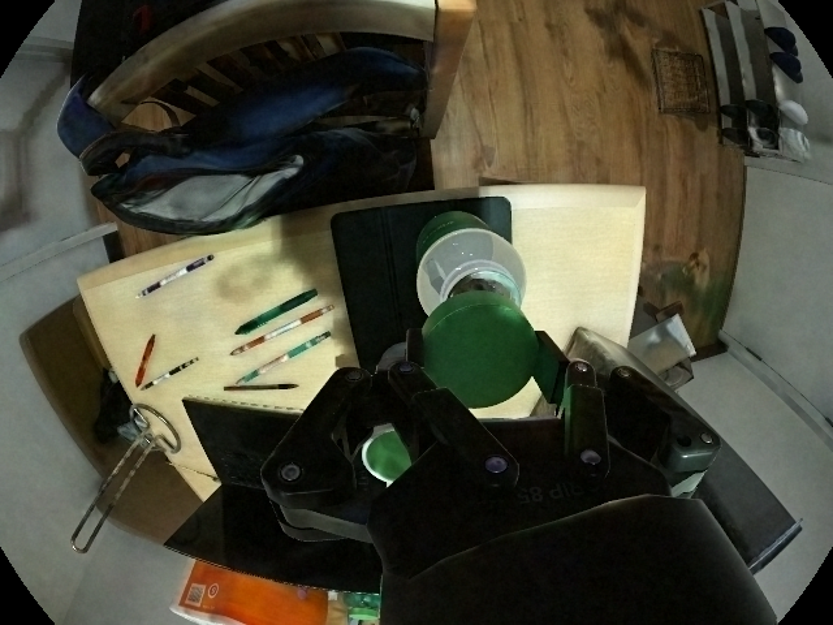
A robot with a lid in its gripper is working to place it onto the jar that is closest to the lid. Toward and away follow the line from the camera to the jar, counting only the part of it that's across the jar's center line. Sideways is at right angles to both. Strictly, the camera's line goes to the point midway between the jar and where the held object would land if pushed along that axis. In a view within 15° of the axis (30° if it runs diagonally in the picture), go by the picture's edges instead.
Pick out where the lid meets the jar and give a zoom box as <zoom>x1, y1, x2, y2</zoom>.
<zoom>390, 230, 570, 410</zoom>
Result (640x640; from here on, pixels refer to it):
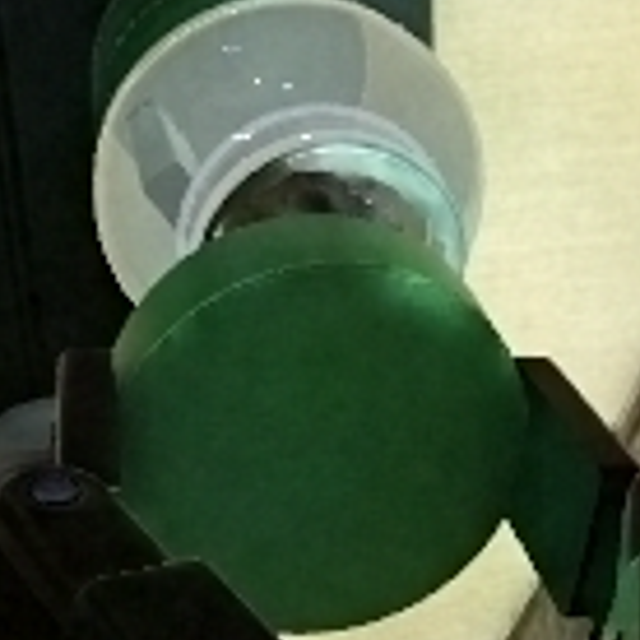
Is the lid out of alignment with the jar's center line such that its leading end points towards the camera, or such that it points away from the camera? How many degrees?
Away, 4°
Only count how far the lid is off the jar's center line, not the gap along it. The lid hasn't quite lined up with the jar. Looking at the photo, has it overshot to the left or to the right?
It has overshot to the left.
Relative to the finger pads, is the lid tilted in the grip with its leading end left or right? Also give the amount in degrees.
0°
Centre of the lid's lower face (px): x=304, y=405
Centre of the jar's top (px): x=334, y=276
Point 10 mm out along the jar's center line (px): x=346, y=301
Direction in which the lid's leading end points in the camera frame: [0.01, -0.37, 0.93]
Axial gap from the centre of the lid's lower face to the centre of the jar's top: 32.8 mm
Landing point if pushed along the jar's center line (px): x=271, y=309
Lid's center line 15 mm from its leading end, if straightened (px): x=322, y=460
